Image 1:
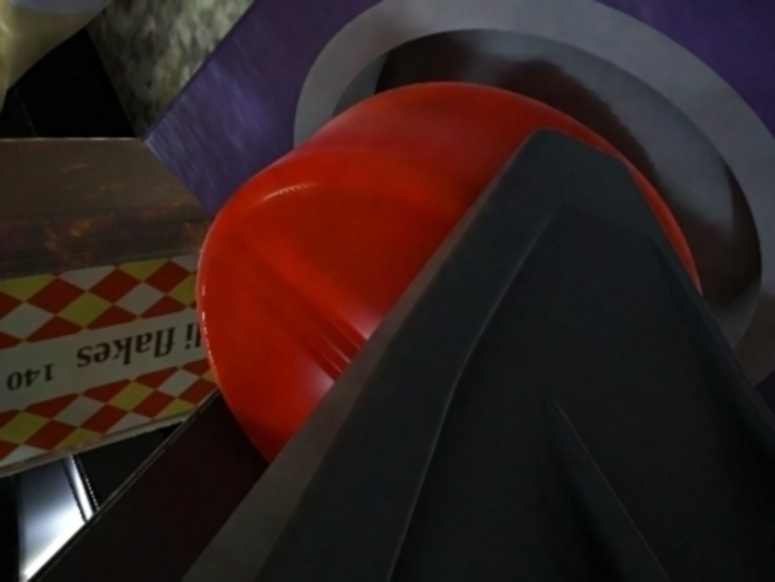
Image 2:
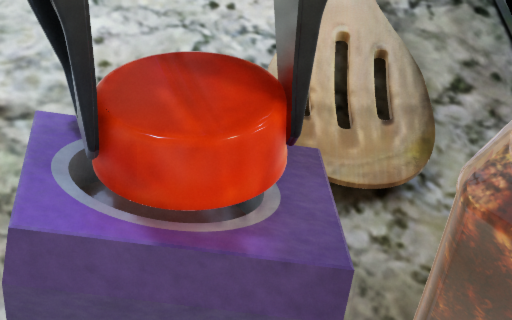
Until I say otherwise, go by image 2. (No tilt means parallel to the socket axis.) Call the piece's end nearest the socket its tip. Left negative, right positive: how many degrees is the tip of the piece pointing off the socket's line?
9.0°
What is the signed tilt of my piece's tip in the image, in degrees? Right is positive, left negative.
9.0°
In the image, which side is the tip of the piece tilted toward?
Right
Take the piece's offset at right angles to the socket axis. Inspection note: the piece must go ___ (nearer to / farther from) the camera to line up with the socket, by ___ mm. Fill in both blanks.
Nearer to, 2.1 mm
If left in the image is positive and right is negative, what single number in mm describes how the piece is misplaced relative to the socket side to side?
-5.7 mm
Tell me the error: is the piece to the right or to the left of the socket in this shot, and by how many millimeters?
To the right, 5.7 millimeters
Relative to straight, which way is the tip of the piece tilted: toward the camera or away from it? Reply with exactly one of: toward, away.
away
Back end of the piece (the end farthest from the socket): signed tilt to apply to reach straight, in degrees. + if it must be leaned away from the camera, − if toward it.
8.6°
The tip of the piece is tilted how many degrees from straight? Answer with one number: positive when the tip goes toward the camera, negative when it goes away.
-8.6°
